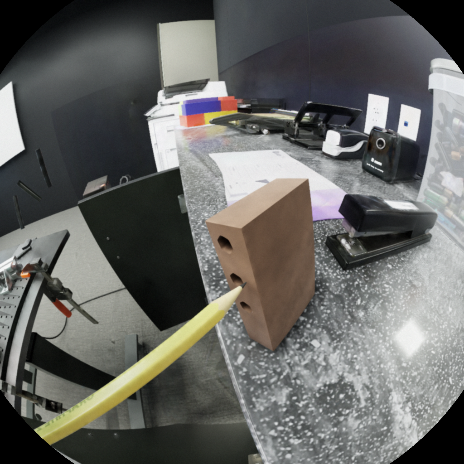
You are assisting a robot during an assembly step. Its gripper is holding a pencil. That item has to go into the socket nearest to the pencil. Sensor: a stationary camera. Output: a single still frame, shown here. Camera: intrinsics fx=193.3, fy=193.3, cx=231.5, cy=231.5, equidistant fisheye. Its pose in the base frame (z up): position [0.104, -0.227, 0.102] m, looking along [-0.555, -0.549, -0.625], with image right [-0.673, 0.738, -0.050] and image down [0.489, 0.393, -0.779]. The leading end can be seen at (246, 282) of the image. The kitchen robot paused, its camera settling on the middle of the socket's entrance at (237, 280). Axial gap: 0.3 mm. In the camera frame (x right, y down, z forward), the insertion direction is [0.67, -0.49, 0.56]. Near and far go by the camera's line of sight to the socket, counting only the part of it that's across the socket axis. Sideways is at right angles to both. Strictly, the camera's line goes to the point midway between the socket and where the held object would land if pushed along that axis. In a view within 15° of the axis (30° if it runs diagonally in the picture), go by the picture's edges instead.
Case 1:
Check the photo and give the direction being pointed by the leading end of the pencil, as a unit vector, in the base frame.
[-1.00, -0.04, -0.08]
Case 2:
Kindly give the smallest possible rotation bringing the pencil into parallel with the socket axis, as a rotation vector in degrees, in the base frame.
[0, 5, -2]
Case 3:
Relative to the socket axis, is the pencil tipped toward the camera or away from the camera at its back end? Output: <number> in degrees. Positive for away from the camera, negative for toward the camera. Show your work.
If it were straight, the pencil would be seen about 63° from end-on
It's seen about 58° from end-on
Its back end leans 63 - 58 = 5° toward the camera, so its leading end points away from the camera
Answer: -5
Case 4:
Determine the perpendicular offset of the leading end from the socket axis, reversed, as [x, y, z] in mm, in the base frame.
[0.0, -5.2, -3.5]
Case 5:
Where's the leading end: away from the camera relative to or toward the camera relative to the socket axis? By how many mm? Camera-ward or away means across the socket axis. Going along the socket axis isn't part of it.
Toward, 5.4 mm
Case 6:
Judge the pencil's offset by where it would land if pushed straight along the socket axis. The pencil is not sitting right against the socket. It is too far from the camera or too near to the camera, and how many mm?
Too near to the camera, by 5.4 mm.
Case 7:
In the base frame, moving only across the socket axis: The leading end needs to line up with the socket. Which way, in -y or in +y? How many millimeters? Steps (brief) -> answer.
Move down in the image ≈ -3.1 mm, along [0.00, 0.90, -0.44]
Move away from the camera ≈ 5.4 mm, along [0.00, -0.44, -0.90]
y: -3.1 × 0.9 + 5.4 × -0.44 = -5.2 mm
Answer: -y, 5.2 mm
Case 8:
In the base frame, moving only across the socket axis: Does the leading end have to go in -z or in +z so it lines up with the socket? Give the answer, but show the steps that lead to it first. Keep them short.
Move down in the image ≈ -3.1 mm, along [0.00, 0.90, -0.44]
Move away from the camera ≈ 5.4 mm, along [0.00, -0.44, -0.90]
z: -3.1 × -0.44 + 5.4 × -0.9 = -3.5 mm
Answer: -z
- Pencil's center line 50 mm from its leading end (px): (143, 371)
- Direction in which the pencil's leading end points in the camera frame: [0.64, -0.44, 0.62]
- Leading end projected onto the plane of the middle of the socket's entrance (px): (246, 282)
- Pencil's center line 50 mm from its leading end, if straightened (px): (144, 370)
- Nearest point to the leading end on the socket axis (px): (236, 281)
